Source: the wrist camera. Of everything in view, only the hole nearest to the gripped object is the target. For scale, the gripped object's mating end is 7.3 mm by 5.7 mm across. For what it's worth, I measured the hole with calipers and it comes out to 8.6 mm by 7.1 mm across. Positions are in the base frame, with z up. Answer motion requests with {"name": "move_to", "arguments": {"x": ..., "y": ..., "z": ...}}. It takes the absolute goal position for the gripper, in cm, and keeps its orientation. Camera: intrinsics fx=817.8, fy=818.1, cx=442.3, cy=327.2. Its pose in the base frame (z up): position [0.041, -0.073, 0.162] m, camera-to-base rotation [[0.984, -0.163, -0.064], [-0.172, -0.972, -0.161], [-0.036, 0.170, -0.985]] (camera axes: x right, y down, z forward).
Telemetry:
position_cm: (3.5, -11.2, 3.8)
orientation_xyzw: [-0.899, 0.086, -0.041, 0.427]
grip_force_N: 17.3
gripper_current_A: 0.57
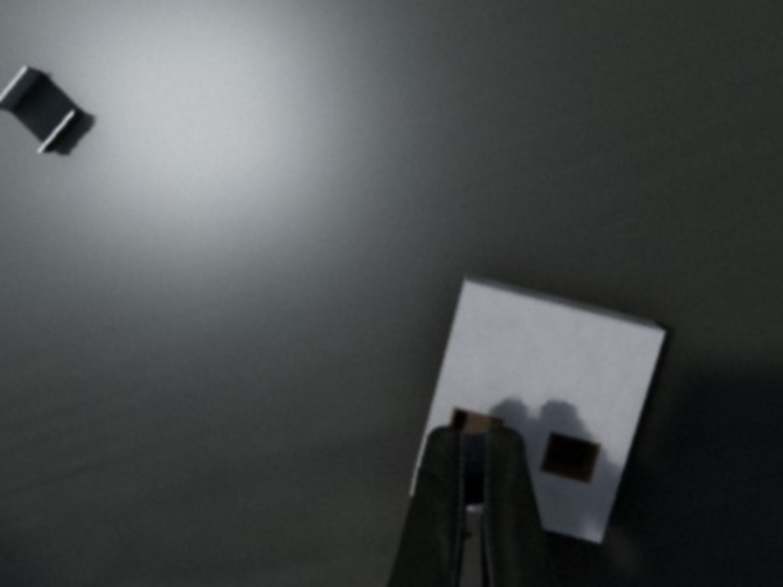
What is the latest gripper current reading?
0.57 A

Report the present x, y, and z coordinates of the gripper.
(3.5, -11.2, 3.8)

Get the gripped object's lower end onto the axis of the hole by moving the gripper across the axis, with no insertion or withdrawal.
{"name": "move_to", "arguments": {"x": 3.4, "y": -11.5, "z": 3.8}}
